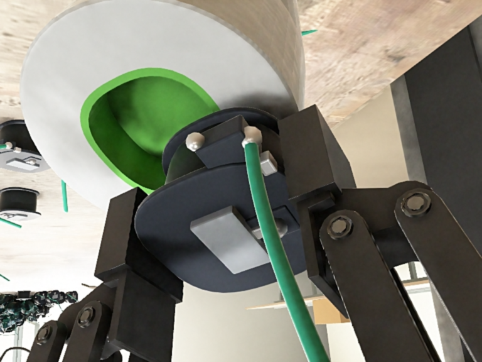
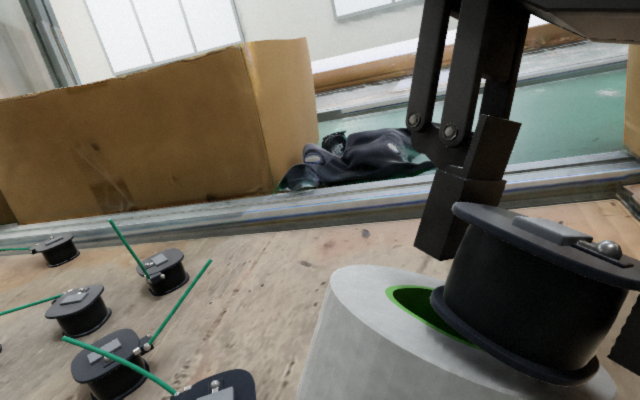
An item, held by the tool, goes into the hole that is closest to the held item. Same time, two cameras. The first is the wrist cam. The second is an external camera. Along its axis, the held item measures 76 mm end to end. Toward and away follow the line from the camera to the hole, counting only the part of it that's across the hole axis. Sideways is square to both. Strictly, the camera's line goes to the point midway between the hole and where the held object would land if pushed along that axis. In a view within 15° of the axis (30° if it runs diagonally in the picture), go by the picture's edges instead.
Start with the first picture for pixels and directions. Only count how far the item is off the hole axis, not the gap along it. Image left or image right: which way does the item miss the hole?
Image right
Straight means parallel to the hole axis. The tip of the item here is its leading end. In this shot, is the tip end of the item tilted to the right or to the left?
It's tilted to the left.
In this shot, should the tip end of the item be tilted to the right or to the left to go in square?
It should be tilted to the right.
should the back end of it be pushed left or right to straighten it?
left
